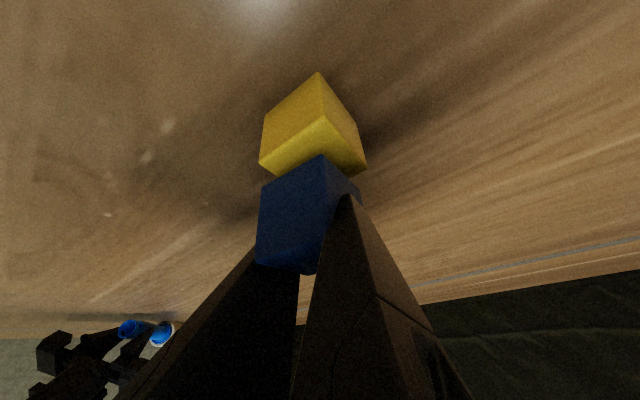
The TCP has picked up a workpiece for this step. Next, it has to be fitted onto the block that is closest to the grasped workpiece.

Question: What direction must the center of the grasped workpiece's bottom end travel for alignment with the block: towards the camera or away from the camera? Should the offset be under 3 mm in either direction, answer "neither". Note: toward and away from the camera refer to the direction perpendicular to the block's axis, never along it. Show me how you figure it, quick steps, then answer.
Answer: Leading end at (312, 187), block at (315, 167)
Gap along the axis ≈ 4.4 mm
Pushed straight on, it lands at (311, 178)
Its miss has a component of 10.6 px away from the camera
Scale that way ≈ 1.94 px/mm
Offset = 10.6 / 1.94 = 5.5 mm
Final answer: Towards
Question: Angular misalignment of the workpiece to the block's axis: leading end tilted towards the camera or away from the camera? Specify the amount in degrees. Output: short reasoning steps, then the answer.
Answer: If it were straight, the workpiece would be seen about 52° from end-on
It's seen about 54° from end-on
Its back end leans 54 - 52 = 2° away from the camera, so its leading end points towards the camera
Final answer: Towards, 2°
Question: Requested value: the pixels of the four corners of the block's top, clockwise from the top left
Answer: (256, 164), (324, 116), (369, 170), (309, 200)
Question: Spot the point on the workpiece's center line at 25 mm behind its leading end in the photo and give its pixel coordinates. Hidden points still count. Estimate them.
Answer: (315, 259)
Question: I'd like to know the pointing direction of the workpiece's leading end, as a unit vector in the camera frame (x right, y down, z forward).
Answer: [-0.06, -0.84, 0.53]
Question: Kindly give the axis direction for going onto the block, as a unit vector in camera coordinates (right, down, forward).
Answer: [-0.07, -0.82, 0.57]
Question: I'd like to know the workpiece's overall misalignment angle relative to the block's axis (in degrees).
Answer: 3°
